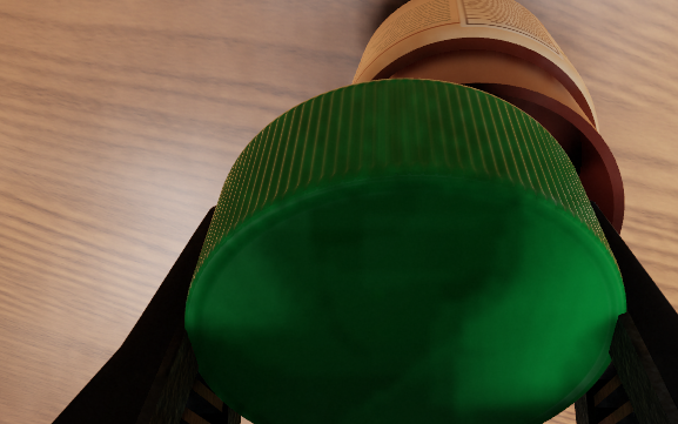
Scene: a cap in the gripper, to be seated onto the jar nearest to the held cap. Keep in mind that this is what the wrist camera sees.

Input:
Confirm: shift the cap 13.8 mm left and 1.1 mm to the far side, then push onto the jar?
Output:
Not yet. That move goes the wrong way. Tilt the cap's rear end 4.4 degrees left and 7.1 degrees to the near side, pivoting on its leading end. Shift the cap 13.8 mm right and 1.1 mm to the far side. Then push it straight on.
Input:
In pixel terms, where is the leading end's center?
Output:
(402, 241)
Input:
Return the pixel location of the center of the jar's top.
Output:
(473, 223)
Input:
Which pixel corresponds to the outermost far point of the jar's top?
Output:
(471, 332)
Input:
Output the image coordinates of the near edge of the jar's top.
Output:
(476, 81)
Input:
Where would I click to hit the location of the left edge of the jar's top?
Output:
(327, 224)
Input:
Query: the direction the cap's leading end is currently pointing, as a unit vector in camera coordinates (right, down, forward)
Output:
[-0.03, -0.59, 0.81]
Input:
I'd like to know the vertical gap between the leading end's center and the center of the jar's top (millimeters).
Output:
7.8 mm
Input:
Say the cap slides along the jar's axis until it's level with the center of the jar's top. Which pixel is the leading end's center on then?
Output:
(404, 219)
